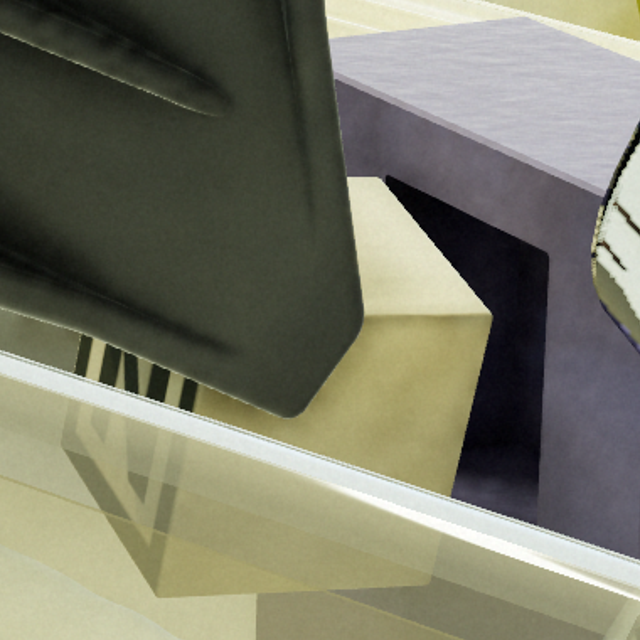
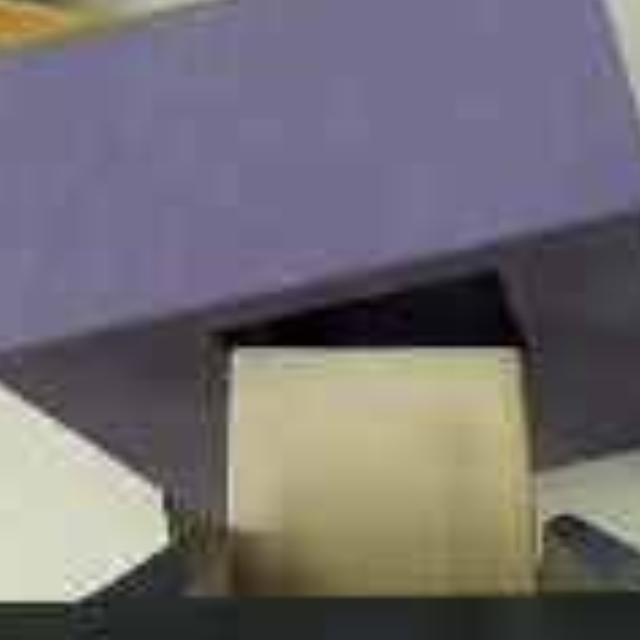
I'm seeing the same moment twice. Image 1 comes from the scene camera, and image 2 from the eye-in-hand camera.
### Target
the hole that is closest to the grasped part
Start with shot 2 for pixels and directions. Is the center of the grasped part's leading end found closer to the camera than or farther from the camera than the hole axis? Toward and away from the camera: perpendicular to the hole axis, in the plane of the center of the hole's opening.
Farther
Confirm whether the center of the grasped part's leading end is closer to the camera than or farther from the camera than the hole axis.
Farther
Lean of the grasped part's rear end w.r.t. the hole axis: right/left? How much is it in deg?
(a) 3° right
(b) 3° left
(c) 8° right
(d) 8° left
d
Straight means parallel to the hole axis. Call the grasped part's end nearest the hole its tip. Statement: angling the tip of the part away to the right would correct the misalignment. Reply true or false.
false
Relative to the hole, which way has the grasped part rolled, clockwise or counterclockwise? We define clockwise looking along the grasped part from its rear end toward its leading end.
Clockwise
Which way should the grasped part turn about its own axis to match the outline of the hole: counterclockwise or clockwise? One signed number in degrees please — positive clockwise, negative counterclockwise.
-12
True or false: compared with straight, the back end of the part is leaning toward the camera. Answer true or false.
true
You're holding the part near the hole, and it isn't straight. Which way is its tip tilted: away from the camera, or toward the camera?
away
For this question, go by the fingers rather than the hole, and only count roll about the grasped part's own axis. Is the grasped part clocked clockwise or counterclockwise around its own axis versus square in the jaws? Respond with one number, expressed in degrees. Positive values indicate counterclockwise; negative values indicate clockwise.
-1
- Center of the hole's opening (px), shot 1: (458, 363)
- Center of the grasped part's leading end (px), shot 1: (406, 378)
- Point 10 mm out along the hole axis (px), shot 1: (374, 377)
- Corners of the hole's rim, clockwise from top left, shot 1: (385, 173), (550, 251), (535, 559), (374, 467)
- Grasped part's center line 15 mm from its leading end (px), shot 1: (268, 381)
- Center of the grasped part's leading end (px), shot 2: (373, 398)
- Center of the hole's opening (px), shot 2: (379, 342)
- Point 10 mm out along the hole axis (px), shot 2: (395, 441)
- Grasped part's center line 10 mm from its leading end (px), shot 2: (375, 501)
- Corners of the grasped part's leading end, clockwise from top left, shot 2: (232, 346), (521, 345), (496, 443), (244, 444)
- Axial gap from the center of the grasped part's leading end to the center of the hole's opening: 0.5 cm
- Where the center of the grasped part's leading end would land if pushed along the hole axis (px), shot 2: (365, 349)
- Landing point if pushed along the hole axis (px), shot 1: (448, 371)
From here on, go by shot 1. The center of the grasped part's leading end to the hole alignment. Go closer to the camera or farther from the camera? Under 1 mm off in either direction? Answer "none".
Closer
